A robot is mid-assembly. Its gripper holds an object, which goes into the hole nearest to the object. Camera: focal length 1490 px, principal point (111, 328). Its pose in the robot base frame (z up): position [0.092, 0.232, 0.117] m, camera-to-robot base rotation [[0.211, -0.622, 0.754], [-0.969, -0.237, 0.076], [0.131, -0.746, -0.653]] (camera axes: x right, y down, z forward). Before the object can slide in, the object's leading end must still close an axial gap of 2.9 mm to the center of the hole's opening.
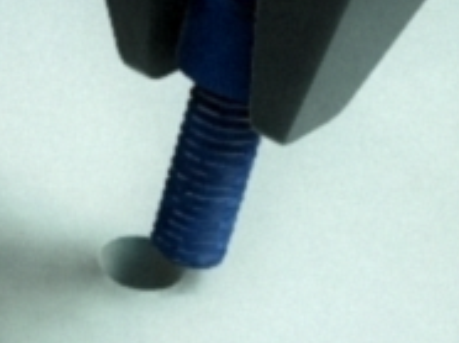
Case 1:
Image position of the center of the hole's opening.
(141, 261)

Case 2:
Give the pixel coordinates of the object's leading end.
(186, 248)

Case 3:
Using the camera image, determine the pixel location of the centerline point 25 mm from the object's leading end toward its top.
(250, 29)

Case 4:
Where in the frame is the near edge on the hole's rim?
(136, 288)

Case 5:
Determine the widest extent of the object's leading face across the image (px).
77 px

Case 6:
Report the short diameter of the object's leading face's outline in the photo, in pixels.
39 px

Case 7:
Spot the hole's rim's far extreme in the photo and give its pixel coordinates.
(147, 236)

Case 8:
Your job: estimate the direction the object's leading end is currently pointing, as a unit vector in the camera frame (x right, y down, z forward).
[-0.21, 0.80, 0.56]

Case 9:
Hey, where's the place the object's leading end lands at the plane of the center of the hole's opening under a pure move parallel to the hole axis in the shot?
(182, 270)

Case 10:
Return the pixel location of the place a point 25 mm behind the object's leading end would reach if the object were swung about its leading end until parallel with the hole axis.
(230, 39)

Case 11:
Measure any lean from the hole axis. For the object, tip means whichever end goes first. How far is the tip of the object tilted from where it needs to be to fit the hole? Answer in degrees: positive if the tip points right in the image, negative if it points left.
-4°

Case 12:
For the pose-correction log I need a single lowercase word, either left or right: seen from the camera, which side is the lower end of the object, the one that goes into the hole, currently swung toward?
left

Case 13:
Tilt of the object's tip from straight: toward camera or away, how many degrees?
Toward, 7°

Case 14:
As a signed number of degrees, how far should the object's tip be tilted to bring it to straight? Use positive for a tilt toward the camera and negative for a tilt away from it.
-7°

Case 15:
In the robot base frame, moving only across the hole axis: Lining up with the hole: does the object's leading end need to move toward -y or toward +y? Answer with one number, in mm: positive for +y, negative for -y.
4.4

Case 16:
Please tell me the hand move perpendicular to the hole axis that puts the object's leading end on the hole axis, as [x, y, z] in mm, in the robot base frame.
[-0.2, 4.4, 0.0]

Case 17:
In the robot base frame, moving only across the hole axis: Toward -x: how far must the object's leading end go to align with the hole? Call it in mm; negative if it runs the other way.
0.2

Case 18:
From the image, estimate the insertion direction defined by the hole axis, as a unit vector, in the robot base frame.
[0.00, 0.00, -1.00]

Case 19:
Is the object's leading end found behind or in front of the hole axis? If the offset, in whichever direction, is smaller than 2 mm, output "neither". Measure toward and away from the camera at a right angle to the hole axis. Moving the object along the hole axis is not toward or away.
neither
